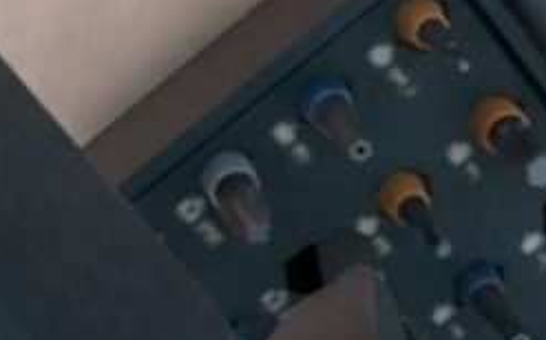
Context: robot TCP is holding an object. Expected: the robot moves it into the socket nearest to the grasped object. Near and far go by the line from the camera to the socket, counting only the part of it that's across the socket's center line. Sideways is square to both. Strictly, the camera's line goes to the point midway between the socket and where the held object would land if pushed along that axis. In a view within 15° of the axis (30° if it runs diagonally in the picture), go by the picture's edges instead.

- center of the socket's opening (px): (312, 270)
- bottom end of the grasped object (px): (342, 249)
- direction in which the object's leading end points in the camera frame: [-0.15, -0.42, 0.89]
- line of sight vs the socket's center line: 33°
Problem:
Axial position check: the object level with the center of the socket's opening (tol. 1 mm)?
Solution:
no
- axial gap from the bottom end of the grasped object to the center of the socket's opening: 10.8 mm
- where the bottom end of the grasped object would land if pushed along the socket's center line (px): (317, 209)
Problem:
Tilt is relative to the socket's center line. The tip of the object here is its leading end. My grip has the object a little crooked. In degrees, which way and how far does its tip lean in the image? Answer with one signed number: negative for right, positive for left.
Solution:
-7°
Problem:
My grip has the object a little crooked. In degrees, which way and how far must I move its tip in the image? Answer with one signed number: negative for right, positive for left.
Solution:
7°
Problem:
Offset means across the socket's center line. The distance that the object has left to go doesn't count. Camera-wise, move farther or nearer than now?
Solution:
Farther
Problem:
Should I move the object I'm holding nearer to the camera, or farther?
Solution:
I should move it farther.
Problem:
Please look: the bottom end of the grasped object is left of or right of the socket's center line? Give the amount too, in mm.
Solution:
right, 4.5 mm
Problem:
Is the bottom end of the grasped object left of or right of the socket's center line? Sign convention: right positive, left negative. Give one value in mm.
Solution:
+4.5
